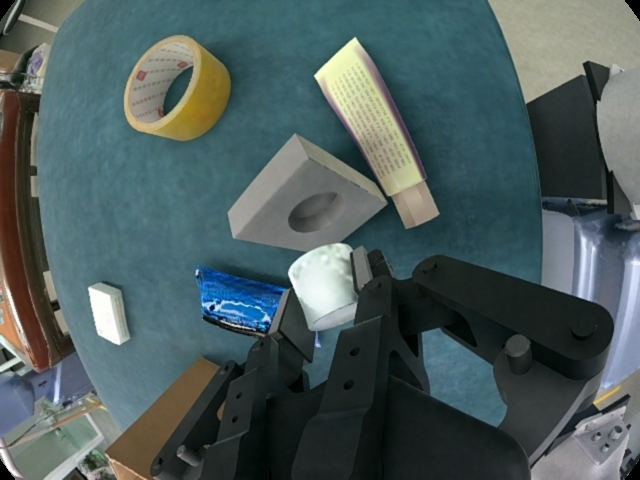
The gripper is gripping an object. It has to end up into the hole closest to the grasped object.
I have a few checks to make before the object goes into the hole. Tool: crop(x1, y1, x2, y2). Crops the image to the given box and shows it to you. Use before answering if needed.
crop(180, 140, 400, 360)
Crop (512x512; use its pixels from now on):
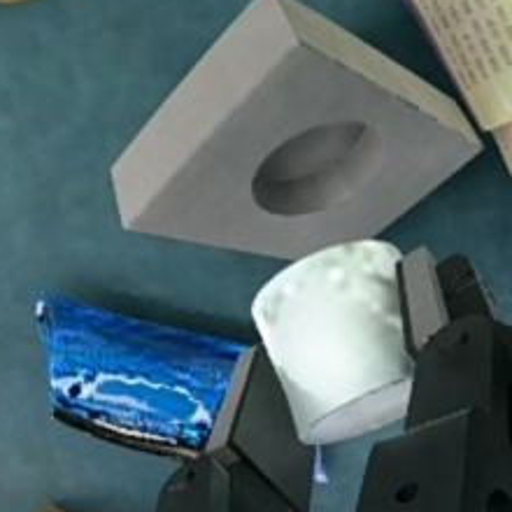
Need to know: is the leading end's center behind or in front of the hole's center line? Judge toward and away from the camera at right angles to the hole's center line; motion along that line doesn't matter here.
In front
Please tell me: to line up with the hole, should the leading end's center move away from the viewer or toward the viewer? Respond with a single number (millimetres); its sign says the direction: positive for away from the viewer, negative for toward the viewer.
5.8
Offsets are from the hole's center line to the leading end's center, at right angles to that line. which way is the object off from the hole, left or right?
left
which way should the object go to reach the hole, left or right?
right
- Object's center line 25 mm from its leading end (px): (372,389)
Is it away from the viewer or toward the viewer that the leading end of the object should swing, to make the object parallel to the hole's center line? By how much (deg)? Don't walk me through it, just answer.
Toward, 1 degree
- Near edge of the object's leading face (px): (310,253)
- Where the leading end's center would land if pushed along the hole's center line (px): (280,174)
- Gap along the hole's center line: 31.7 mm
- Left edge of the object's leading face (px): (255,318)
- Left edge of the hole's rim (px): (254,200)
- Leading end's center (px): (327,286)
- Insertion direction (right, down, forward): [-0.35, -0.81, 0.47]
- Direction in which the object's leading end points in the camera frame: [-0.36, -0.80, 0.48]
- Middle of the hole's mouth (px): (320,171)
